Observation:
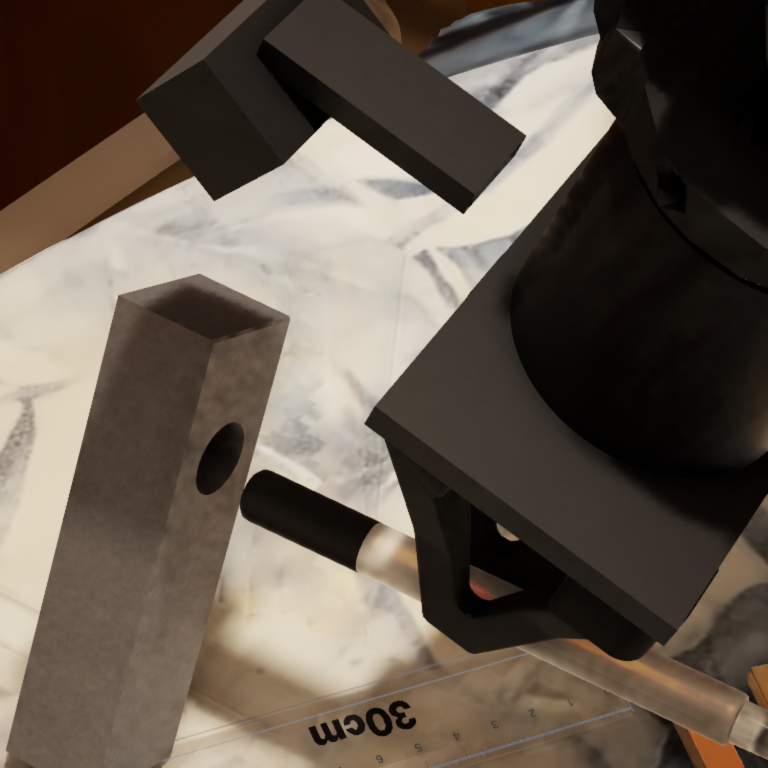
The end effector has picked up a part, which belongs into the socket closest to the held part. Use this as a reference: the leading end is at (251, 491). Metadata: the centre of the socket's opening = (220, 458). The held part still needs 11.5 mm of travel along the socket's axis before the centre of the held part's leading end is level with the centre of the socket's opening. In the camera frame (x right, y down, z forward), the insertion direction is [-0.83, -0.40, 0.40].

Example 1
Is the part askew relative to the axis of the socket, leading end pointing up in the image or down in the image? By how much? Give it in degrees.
Down, 1.7°
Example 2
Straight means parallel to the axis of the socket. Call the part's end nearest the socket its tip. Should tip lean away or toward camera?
away
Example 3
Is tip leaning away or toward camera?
toward
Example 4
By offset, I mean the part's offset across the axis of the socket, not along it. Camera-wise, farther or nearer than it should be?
Nearer
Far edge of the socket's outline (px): (235, 466)
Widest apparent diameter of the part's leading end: 54 px
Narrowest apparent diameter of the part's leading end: 19 px
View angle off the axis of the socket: 64.0°
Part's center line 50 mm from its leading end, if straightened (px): (439, 588)
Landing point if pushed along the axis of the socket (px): (209, 470)
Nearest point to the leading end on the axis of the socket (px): (261, 479)
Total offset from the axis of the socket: 4 mm
